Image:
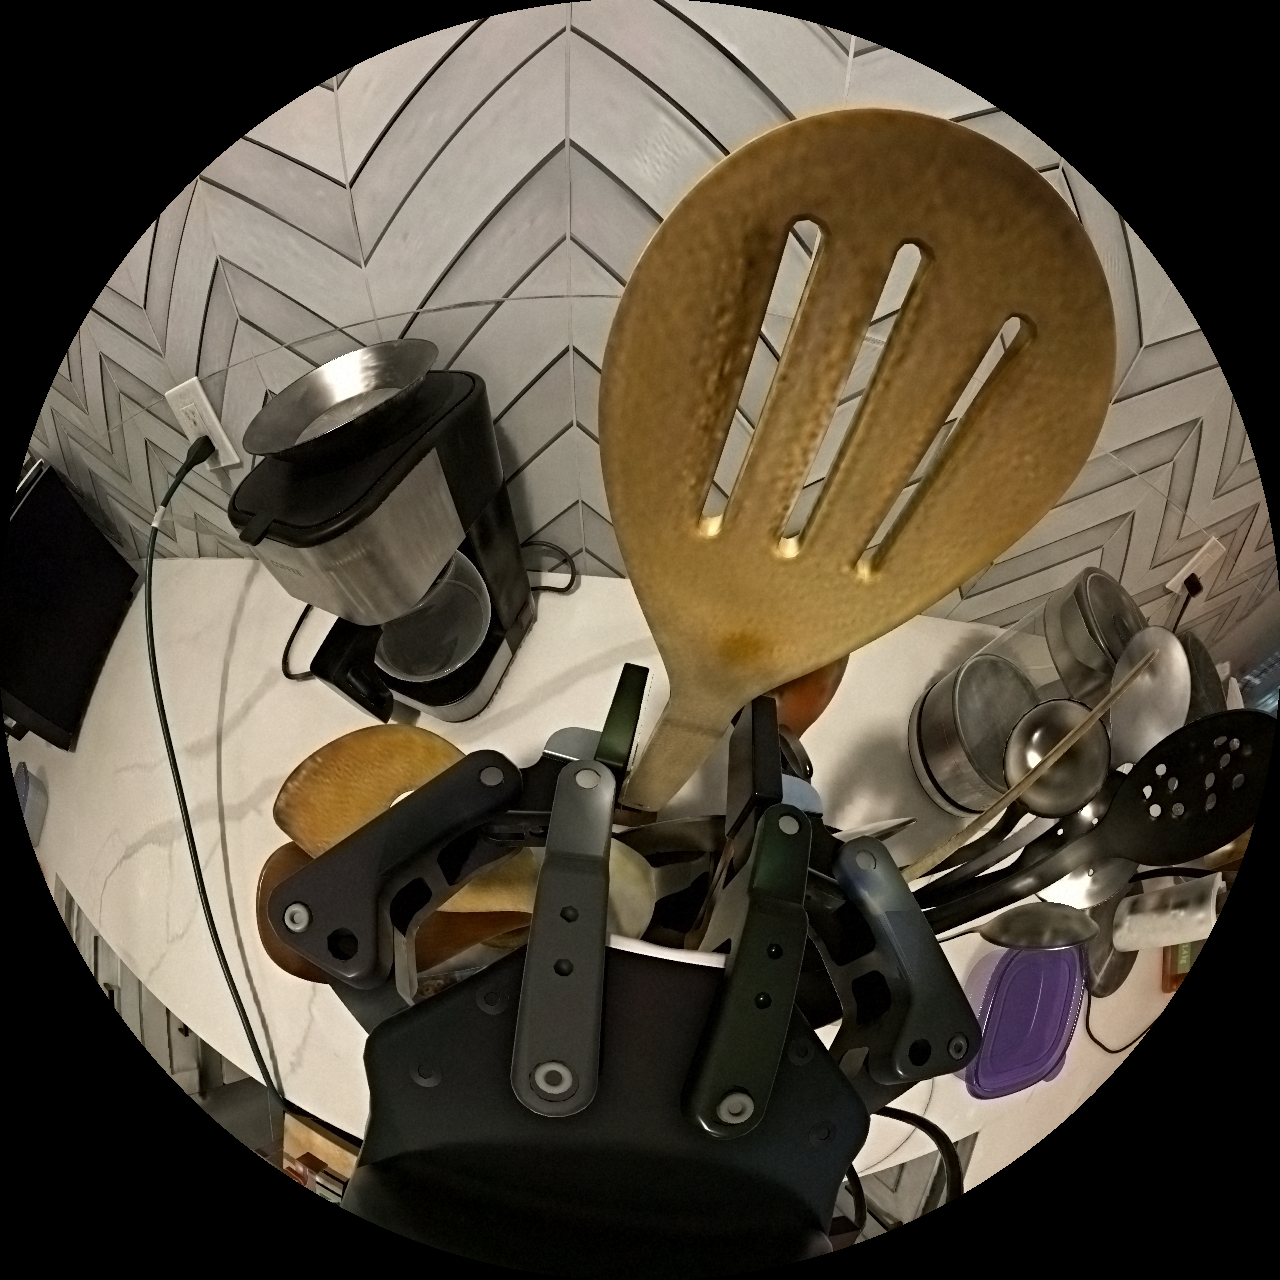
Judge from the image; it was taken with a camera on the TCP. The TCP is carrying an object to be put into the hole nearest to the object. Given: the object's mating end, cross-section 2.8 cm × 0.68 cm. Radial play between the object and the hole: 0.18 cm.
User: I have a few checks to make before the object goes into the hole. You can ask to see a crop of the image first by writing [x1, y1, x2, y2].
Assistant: [570, 710, 720, 860]
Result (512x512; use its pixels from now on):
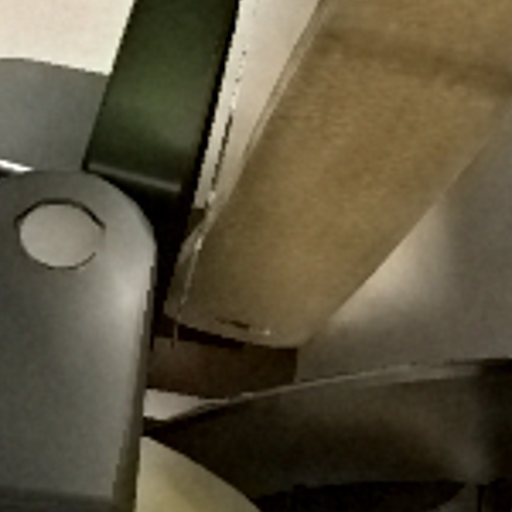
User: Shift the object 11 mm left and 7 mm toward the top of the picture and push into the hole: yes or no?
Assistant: No. Swing the object's rear end 3° left, pivoting on its lower end. Twist it 5° counterclockwise, as seen from its rear end. Then make that move, and guide it straight in.
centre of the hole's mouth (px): [172, 314]
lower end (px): [228, 322]
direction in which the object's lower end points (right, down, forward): [-0.10, 0.50, 0.86]
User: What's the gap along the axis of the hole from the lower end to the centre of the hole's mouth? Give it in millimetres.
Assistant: Unclear from nearly end-on: roughly 4 to 37 mm. A side view would help.
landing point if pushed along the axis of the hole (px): [223, 345]
